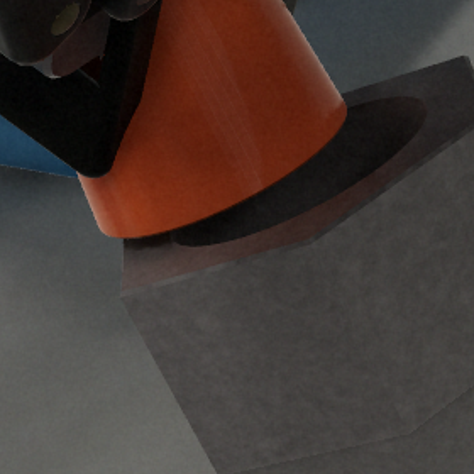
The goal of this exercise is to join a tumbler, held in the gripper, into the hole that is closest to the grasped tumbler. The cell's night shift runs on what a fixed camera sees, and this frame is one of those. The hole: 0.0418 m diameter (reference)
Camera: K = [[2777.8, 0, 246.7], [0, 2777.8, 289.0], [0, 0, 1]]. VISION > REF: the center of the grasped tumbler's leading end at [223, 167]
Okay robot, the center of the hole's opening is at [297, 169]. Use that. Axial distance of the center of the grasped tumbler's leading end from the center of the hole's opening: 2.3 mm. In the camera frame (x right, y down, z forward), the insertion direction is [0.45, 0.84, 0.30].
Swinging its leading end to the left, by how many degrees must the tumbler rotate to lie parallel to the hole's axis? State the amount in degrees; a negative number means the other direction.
-1
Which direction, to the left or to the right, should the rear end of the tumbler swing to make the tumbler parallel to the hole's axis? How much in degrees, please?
1° left
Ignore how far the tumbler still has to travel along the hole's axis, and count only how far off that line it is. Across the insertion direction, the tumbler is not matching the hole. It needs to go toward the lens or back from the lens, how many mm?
Toward the lens, 12 mm.
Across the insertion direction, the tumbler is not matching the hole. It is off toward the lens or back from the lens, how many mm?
Back from the lens, 12 mm.
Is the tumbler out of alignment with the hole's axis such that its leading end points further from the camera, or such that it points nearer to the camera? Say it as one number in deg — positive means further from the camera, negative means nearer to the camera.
1
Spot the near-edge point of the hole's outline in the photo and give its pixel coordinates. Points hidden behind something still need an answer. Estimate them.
[318, 205]
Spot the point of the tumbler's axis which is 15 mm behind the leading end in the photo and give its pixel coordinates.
[179, 80]
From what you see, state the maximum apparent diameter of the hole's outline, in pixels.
287
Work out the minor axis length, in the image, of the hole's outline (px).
78
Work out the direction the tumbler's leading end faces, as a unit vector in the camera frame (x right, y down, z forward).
[0.43, 0.84, 0.32]
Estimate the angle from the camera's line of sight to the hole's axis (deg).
74
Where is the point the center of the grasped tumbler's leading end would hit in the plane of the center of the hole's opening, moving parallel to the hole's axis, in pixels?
[230, 180]
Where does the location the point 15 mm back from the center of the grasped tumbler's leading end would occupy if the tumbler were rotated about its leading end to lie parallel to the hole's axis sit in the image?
[177, 80]
